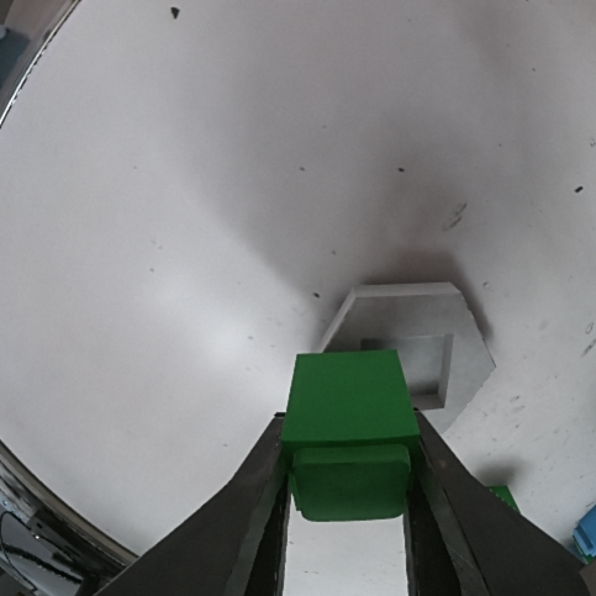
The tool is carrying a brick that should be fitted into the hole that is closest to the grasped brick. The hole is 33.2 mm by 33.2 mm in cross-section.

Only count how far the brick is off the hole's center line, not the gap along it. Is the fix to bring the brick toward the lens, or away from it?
Away from the lens, 5 mm.

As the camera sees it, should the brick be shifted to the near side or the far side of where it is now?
the far side

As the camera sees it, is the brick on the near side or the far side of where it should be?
the near side

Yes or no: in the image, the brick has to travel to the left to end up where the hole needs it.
No

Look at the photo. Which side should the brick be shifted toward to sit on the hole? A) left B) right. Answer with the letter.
B

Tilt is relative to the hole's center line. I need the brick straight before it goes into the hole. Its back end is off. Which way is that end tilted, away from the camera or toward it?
Away from the camera.

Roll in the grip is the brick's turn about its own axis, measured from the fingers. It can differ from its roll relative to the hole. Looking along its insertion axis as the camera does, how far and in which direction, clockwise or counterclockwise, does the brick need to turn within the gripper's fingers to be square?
It needs to turn 2° clockwise in the fingers.
